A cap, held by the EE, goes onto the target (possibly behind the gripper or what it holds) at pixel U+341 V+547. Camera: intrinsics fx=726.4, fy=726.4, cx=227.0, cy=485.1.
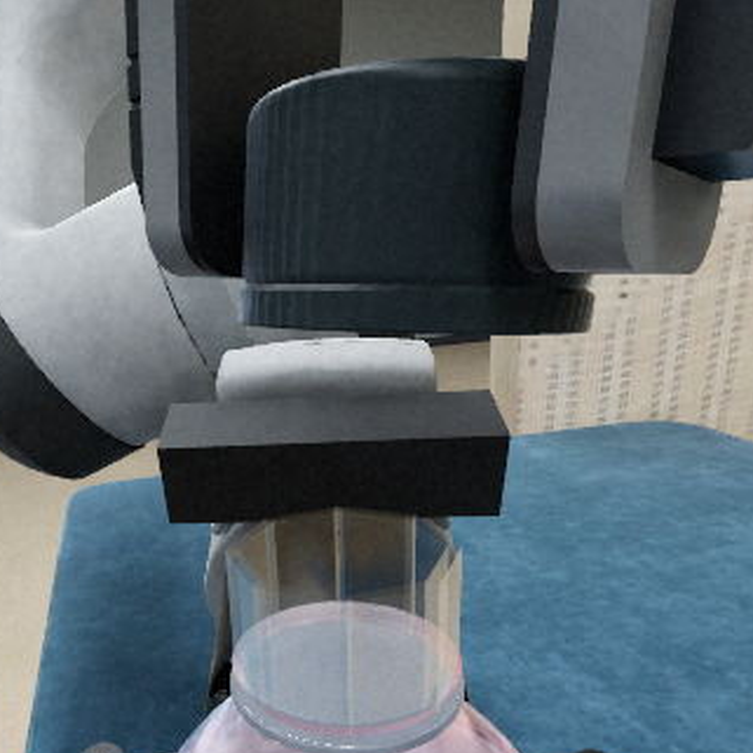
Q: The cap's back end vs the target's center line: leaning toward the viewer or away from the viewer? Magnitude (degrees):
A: 5 deg away

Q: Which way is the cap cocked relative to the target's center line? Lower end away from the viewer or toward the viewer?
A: toward

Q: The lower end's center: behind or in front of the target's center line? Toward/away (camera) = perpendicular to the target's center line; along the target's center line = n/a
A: in front

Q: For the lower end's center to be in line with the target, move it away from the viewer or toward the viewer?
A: away
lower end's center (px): (405, 326)
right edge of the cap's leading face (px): (583, 330)
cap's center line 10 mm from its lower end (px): (413, 212)
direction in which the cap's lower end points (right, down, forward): [-0.01, 0.97, 0.25]
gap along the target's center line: 24 mm
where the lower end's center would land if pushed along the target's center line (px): (404, 564)
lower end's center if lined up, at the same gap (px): (335, 324)
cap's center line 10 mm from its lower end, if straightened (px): (405, 212)
